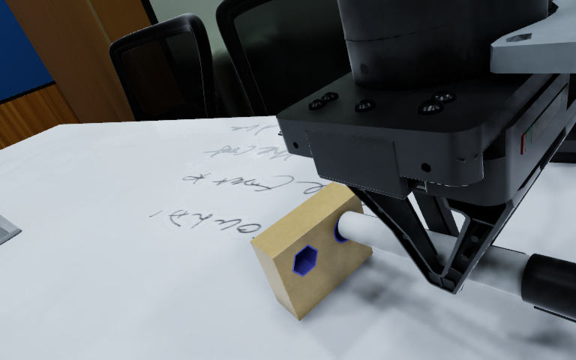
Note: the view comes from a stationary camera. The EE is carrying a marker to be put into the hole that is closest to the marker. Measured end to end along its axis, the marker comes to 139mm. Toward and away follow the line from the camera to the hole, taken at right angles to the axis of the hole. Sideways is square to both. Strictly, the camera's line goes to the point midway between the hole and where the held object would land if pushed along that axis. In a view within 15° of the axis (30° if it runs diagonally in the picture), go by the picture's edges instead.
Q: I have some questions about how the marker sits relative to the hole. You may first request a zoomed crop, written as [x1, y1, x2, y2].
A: [310, 170, 430, 290]
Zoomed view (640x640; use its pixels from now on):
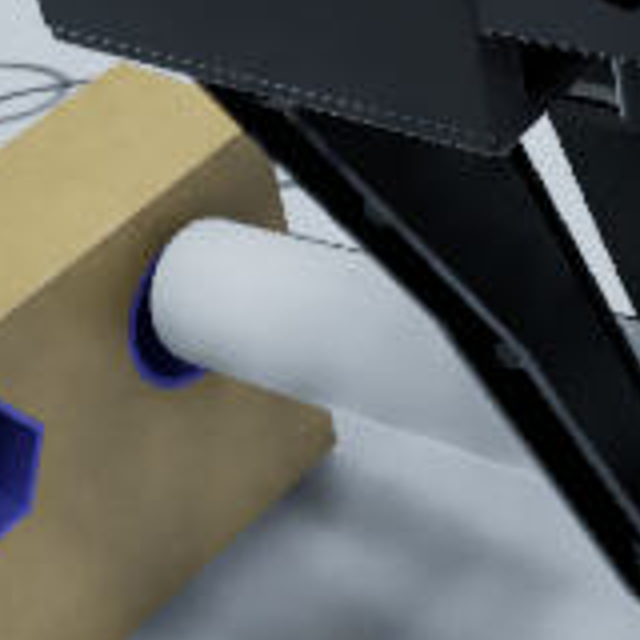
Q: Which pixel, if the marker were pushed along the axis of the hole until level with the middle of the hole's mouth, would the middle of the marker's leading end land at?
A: (179,280)
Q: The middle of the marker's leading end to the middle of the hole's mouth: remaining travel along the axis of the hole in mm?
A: 2.5 mm
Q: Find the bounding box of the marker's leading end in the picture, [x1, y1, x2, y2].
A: [143, 216, 243, 357]
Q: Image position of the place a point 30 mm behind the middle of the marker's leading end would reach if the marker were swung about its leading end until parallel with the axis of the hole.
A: (403,385)
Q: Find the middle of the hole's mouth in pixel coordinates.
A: (193,303)
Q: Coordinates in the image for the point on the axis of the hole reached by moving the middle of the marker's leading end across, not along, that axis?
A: (208,310)
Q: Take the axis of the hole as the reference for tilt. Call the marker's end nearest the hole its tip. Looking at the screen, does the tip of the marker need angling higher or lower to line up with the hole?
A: Higher
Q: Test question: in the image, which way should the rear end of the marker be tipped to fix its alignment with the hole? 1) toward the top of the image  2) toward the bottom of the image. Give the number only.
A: 2
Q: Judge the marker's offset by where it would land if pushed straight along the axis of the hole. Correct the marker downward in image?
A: Yes
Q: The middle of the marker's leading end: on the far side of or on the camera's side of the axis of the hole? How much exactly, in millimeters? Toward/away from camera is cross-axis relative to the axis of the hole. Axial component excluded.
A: Camera's side, 4.2 mm
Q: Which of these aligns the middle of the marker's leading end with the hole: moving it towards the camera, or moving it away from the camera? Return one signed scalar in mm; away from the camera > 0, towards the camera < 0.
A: 4.2
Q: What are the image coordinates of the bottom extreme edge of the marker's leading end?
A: (170,355)
